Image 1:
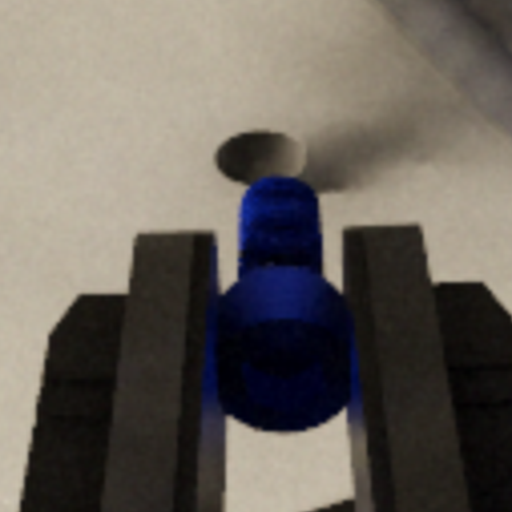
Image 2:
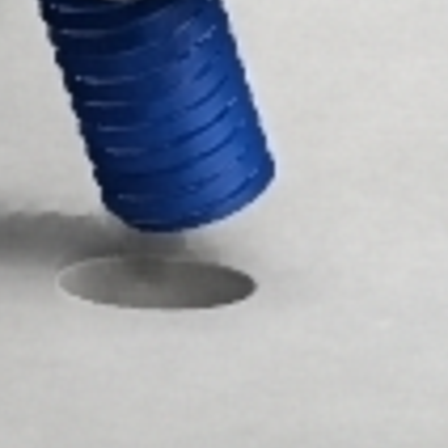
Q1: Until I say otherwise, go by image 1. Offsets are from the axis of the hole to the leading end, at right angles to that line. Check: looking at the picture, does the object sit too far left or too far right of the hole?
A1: Too far right
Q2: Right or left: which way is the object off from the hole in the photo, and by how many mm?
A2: Right, 2 mm
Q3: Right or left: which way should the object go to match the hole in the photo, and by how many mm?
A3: Left, 2 mm
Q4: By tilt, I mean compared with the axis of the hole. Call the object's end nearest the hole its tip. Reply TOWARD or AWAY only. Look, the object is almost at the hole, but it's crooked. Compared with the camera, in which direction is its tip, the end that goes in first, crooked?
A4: AWAY
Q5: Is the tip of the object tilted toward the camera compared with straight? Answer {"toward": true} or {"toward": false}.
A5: {"toward": false}
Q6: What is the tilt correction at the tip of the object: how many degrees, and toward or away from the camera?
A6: 23° toward the camera
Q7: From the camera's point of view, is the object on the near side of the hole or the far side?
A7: The far side.
